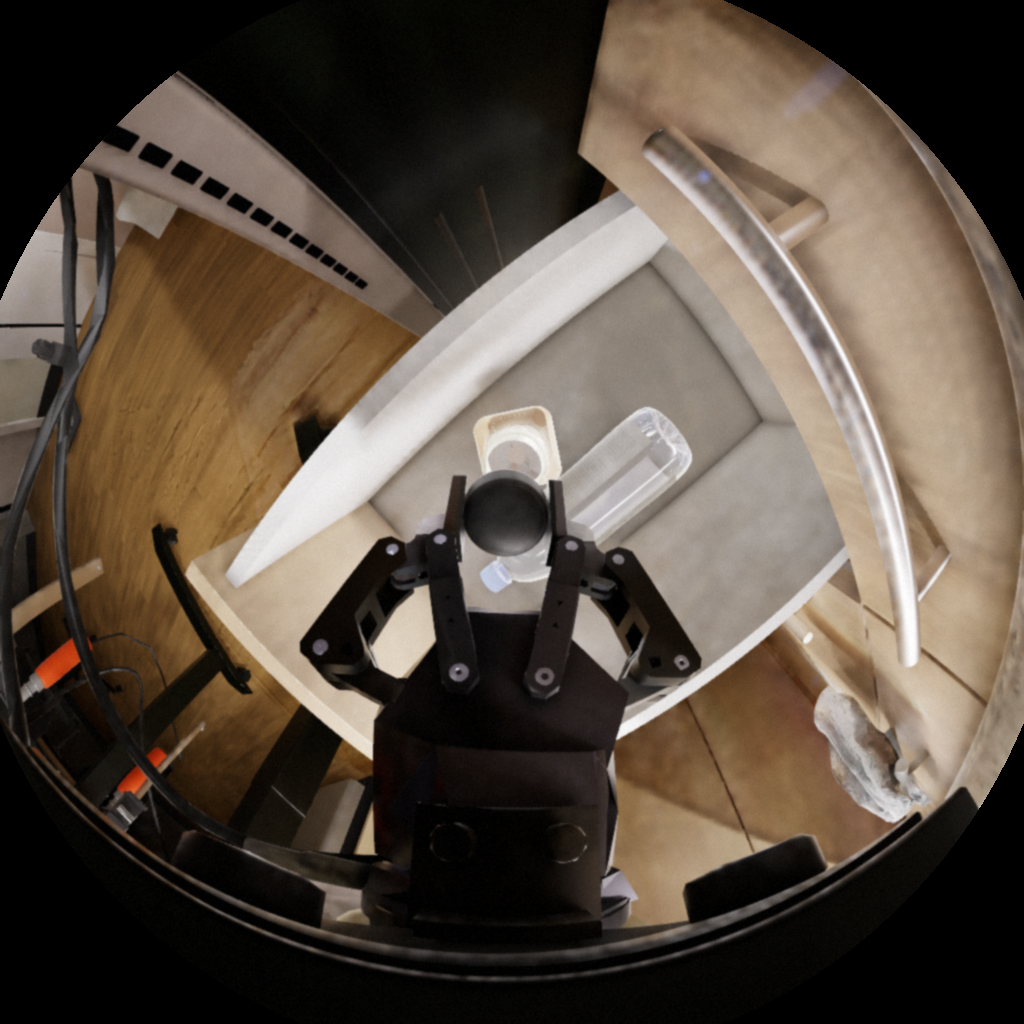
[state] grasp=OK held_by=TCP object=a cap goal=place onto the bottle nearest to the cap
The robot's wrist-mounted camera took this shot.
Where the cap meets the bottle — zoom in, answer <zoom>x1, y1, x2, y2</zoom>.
<zoom>410, 380, 600, 570</zoom>
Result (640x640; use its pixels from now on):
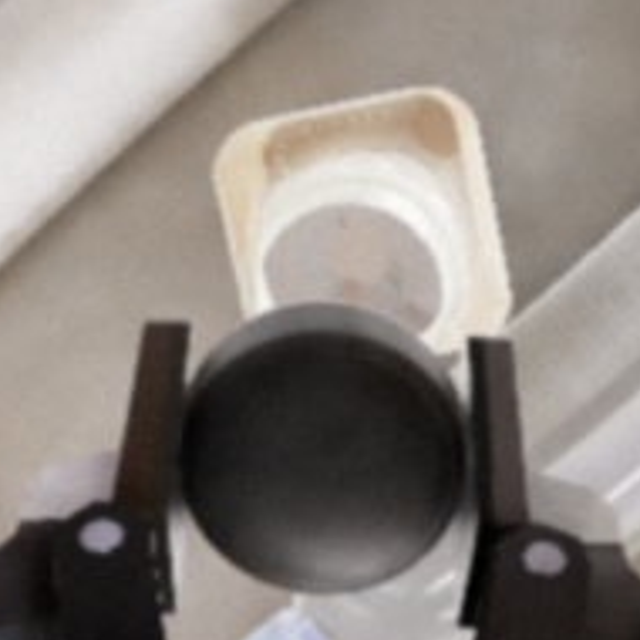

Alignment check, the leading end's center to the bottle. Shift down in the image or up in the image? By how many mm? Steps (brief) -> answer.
Leading end at (322, 430), bottle at (349, 297)
Gap along the axis ≈ 28.2 mm
Pushed straight on, it lands at (332, 386)
Its miss has a component of 88.9 px down in the image
Scale that way ≈ 6.0 px/mm
Offset = 88.9 / 6.0 = 14.8 mm
=> up, 14.8 mm

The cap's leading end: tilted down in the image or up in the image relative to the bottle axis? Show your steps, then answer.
Leading end at (322, 430)
10 mm back along its center line: (322, 457)
If it were straight, that would be at (318, 449)
The difference has a component of 7.2 px down in the image
At about 7.06 px/mm, that's 7.2 / 7.06 = 1.0 mm
Its back end leans asin(1.0 / 10) = 6° that way, so its leading end points up in the image
=> up

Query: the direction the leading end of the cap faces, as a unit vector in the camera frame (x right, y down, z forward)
[-0.01, -0.37, 0.93]

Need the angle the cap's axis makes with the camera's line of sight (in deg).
21°

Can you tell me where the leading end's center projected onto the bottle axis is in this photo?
(341, 329)

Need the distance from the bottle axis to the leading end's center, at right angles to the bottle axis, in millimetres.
15.1 mm
